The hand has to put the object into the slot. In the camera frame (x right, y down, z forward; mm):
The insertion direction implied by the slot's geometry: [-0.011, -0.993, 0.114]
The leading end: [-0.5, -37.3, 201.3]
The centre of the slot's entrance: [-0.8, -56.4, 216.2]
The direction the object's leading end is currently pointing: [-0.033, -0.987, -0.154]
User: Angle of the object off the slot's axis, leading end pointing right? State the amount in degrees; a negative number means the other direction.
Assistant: -1

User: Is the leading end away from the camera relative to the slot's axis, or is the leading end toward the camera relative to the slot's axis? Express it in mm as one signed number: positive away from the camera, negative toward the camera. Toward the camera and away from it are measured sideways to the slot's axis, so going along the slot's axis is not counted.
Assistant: -12.6

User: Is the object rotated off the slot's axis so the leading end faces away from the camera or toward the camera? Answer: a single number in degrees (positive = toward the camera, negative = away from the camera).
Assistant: 15
